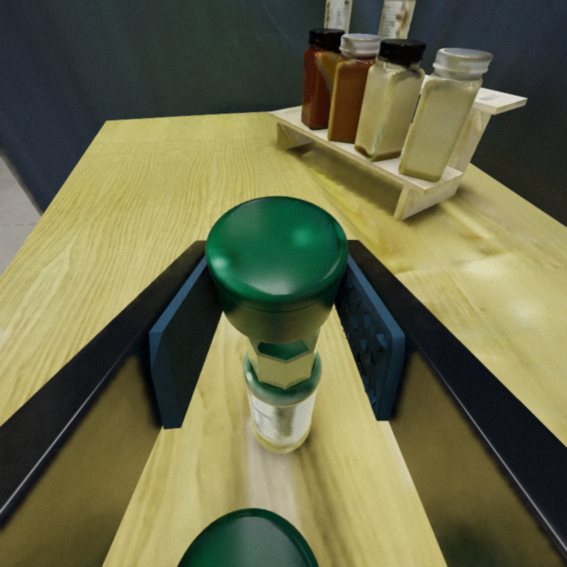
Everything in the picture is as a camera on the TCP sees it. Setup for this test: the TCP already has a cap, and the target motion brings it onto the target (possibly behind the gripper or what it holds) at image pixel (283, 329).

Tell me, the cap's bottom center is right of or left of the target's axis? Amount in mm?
2.2 mm left

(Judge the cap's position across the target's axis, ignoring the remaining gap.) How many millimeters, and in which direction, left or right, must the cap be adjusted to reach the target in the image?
2.2 mm, right

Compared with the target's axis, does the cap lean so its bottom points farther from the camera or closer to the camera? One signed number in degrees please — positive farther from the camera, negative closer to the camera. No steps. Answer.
9

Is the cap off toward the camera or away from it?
toward

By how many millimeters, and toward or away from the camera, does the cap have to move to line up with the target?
5.4 mm away from the camera.
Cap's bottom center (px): [277, 292]
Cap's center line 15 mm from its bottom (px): [277, 260]
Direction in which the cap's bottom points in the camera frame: [-0.01, 0.58, 0.81]
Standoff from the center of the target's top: 27.1 mm
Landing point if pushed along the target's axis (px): [277, 341]
